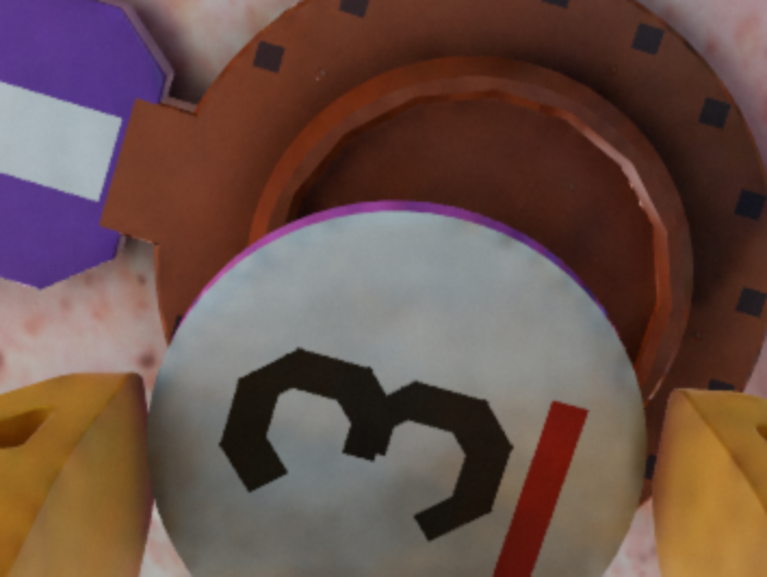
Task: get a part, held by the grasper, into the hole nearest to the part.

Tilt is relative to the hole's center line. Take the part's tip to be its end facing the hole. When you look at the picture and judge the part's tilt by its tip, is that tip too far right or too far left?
The tip is too far right.
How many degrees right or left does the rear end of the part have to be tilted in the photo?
1.6° right.
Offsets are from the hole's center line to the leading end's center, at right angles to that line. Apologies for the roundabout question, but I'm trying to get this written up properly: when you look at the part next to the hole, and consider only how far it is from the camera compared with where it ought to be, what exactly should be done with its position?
Move it closer to the camera
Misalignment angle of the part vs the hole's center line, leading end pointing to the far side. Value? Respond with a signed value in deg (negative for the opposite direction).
-3.4
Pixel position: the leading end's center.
[396, 432]
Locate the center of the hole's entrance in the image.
[472, 288]
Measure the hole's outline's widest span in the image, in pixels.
391 px
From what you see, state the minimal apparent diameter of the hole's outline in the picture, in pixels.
375 px
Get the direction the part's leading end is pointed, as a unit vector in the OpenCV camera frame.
[0.01, -0.18, 0.98]
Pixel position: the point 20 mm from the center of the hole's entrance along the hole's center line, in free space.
[488, 356]
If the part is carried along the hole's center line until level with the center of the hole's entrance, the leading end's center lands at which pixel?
[394, 309]
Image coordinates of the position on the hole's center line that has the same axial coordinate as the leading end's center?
[499, 404]
